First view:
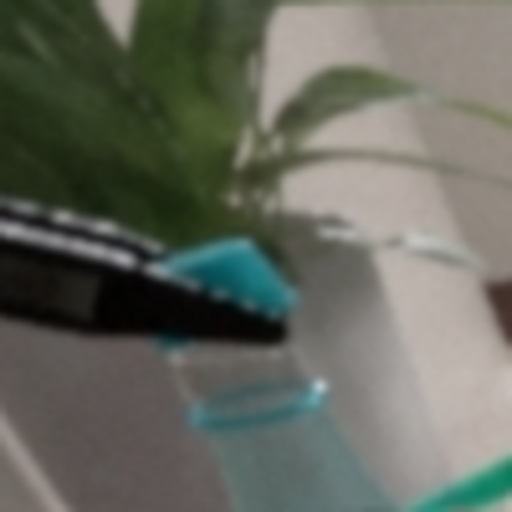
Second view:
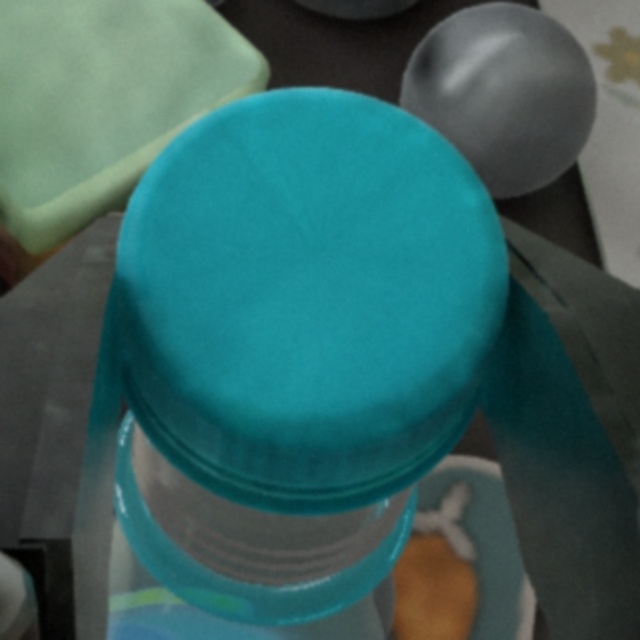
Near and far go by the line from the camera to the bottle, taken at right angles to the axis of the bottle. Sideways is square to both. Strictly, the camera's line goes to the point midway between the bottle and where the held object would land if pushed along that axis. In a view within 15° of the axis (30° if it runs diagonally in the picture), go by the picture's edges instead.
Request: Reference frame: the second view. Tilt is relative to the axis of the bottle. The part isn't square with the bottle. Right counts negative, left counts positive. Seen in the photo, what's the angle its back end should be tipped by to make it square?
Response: -2°
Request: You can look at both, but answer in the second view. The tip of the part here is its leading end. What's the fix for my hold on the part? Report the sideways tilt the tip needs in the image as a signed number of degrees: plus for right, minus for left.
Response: -2°
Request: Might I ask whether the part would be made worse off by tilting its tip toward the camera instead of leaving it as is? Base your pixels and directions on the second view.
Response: No
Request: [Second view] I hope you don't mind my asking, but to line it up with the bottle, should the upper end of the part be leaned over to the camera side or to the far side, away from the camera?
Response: Far side
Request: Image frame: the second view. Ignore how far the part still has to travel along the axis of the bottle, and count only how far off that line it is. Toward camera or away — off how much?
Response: 2.9 mm away from the camera.
